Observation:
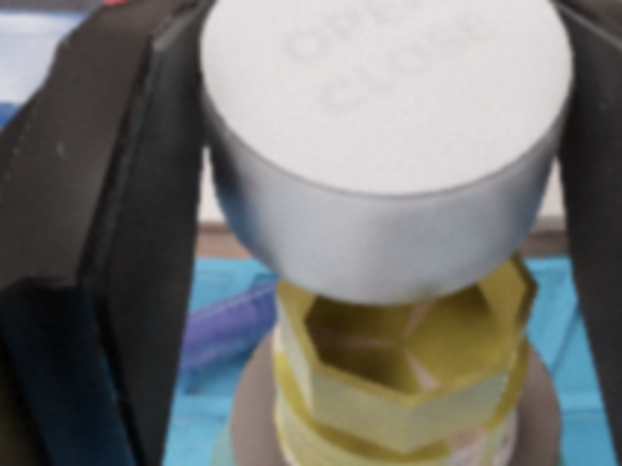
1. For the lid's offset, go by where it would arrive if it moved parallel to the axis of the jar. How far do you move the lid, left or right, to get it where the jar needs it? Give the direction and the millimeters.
4.1 mm right
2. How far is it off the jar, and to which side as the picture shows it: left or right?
4.1 mm to the left
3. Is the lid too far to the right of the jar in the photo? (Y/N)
N
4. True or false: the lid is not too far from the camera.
False
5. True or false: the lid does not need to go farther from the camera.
True
